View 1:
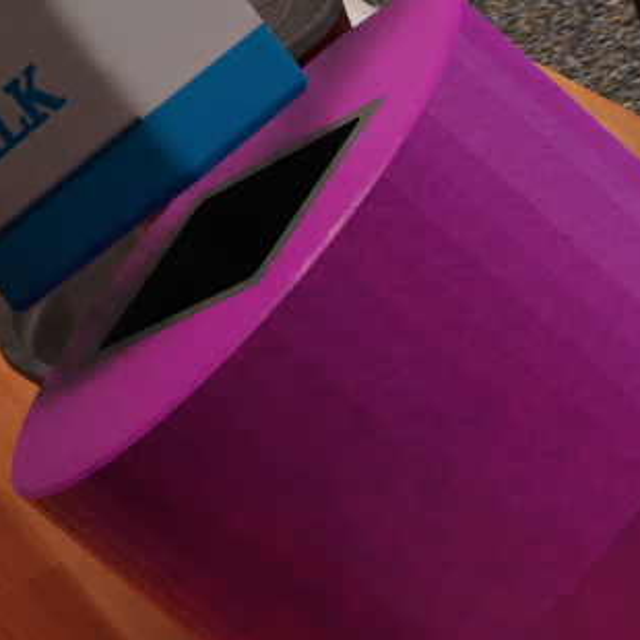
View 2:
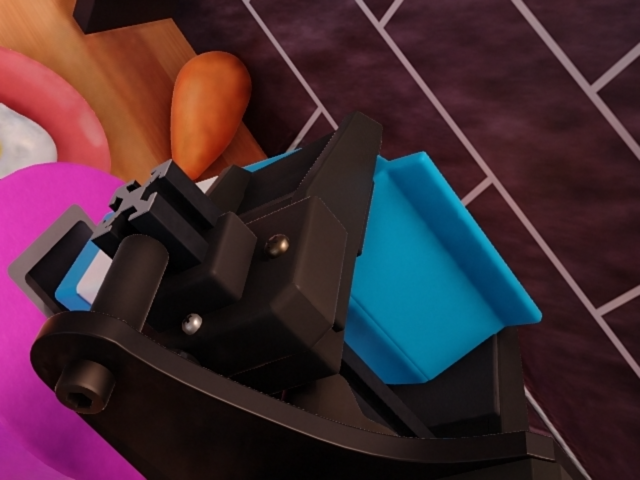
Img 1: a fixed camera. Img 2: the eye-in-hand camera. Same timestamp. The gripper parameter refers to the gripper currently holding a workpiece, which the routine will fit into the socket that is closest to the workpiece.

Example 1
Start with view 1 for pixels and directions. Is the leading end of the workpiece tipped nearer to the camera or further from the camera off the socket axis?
Nearer
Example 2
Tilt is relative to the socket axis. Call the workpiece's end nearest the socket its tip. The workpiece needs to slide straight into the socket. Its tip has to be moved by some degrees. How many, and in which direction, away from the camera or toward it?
10.0 degrees, away from the camera.
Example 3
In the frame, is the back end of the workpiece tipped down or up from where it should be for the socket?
up
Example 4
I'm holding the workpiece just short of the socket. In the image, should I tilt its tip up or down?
Up
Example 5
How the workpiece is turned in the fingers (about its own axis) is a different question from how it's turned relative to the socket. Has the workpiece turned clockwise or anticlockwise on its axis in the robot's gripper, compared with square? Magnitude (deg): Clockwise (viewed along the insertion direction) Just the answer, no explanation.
Anticlockwise, 1.0 degrees
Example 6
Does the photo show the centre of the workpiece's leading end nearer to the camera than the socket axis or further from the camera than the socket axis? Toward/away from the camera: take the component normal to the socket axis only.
Further
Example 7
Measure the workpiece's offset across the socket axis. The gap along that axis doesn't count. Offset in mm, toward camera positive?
-1.5 mm
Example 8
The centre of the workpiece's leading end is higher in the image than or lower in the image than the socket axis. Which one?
Lower
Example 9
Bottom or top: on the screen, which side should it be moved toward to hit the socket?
top
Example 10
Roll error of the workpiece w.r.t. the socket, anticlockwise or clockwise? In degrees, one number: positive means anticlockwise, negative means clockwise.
12.7
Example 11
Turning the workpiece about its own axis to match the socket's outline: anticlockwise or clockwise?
Clockwise
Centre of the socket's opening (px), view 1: [225, 237]
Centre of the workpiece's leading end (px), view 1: [163, 204]
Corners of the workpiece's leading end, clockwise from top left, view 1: [14, 321], [132, 224], [318, 81], [197, 182]
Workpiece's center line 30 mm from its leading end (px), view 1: [13, 16]
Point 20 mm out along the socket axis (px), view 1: [107, 134]
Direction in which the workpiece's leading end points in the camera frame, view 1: [0.62, 0.78, 0.07]
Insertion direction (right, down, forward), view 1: [0.75, 0.62, 0.23]
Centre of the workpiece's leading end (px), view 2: [144, 308]
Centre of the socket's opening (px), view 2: [113, 315]
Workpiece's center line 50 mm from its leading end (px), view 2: [294, 280]
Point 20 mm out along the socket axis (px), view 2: [170, 288]
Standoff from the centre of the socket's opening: 8.5 mm
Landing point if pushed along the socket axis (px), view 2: [121, 319]
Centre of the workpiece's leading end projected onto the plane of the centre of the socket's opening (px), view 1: [212, 247]
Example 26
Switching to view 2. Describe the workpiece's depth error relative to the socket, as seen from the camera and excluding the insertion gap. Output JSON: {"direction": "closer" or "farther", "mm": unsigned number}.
{"direction": "farther", "mm": 1.8}
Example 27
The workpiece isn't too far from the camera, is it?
Yes, it is.
